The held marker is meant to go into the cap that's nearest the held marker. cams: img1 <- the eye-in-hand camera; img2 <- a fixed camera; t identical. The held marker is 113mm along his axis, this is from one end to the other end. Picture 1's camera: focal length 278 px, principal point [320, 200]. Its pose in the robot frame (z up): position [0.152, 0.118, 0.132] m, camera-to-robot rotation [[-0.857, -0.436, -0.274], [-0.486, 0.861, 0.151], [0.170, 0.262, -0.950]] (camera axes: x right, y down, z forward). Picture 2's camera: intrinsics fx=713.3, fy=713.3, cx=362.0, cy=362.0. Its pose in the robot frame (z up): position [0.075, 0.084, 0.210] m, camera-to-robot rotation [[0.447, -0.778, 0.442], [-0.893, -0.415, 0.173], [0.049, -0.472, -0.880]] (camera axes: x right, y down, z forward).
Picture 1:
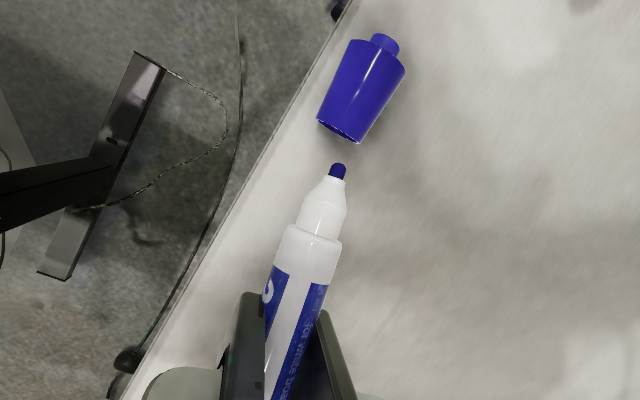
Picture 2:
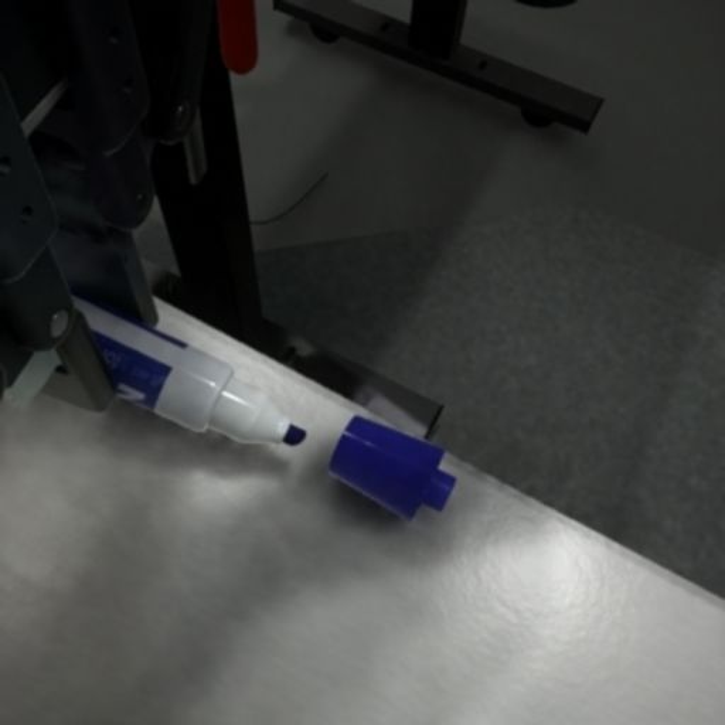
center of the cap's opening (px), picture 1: [337, 131]
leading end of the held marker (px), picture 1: [340, 163]
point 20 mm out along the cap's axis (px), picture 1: [305, 189]
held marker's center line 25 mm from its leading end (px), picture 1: [311, 244]
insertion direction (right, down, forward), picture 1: [0.49, -0.86, -0.15]
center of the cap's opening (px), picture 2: [342, 443]
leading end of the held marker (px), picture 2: [304, 438]
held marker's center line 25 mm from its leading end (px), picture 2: [207, 392]
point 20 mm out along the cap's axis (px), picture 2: [270, 408]
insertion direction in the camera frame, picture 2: [0.89, 0.41, -0.17]
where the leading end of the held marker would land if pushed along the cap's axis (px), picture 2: [334, 453]
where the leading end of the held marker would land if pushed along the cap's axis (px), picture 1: [353, 140]
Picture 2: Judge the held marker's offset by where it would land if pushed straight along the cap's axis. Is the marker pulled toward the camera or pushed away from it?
pulled
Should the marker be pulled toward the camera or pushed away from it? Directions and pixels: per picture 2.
pushed
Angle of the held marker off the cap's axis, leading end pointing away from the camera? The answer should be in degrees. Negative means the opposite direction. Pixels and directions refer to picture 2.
+16
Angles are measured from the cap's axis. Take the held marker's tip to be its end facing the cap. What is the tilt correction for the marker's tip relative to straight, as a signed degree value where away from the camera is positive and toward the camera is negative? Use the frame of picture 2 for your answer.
-16°
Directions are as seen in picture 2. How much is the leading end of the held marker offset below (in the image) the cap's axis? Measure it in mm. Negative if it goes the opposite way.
+3
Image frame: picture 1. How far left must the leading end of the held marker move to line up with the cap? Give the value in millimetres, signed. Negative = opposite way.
+5
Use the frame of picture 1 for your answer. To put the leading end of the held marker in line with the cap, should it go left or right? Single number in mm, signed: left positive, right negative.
+5
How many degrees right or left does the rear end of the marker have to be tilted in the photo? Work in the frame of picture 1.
9° left.
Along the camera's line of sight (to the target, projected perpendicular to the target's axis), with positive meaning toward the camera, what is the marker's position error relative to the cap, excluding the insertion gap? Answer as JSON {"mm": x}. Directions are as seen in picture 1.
{"mm": 3}
